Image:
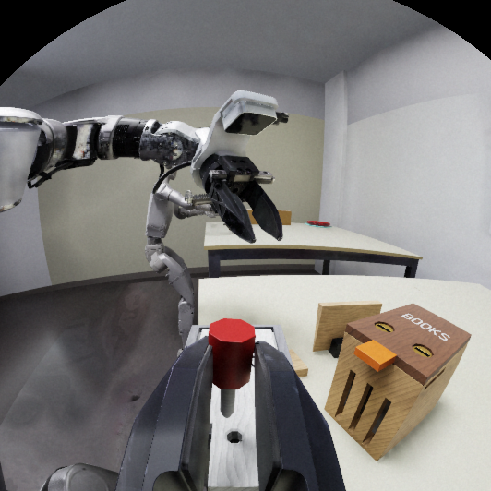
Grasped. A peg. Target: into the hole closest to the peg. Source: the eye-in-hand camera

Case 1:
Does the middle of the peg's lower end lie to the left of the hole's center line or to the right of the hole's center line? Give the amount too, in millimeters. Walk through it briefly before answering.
Lower end at x=226, y=415, hole at x=234, y=435
Gap along the axis ≈ 15.7 mm
Pushed straight in, it lands at x=228, y=436
Its miss has a component of 5.7 px to the left
Scale that way ≈ 2.1 px/mm
Offset = 5.7 / 2.1 = 2.7 mm
Final answer: 2.7 mm left
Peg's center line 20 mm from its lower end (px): x=228, y=381
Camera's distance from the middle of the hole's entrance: 12.0 cm
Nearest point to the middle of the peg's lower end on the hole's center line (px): x=233, y=415
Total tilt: 5 degrees
